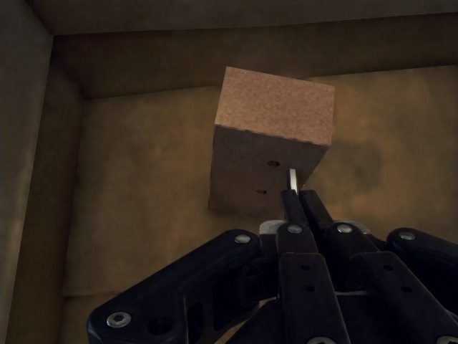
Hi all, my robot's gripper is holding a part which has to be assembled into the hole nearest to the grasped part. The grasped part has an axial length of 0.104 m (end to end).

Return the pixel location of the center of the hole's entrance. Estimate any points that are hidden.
x=273, y=163
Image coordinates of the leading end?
x=291, y=171
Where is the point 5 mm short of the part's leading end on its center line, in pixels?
x=292, y=179
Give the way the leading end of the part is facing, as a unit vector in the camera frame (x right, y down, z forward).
[0.04, -0.80, 0.60]
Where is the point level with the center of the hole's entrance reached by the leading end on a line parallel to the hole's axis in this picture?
x=292, y=166
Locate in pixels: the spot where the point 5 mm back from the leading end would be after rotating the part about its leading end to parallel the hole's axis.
x=290, y=180
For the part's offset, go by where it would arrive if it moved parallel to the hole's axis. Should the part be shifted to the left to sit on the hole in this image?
Yes
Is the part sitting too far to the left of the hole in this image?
No
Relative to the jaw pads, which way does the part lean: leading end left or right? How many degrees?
right, 3 deg
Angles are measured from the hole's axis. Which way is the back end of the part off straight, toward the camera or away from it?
Toward the camera, by 12°.
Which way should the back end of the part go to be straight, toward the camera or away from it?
Away from the camera, by 12°.
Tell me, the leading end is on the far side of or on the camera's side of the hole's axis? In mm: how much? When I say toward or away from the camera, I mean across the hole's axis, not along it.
far side, 1.0 mm
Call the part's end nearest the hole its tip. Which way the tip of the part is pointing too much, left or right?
It points too much to the left.
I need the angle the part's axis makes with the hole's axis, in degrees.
14 deg
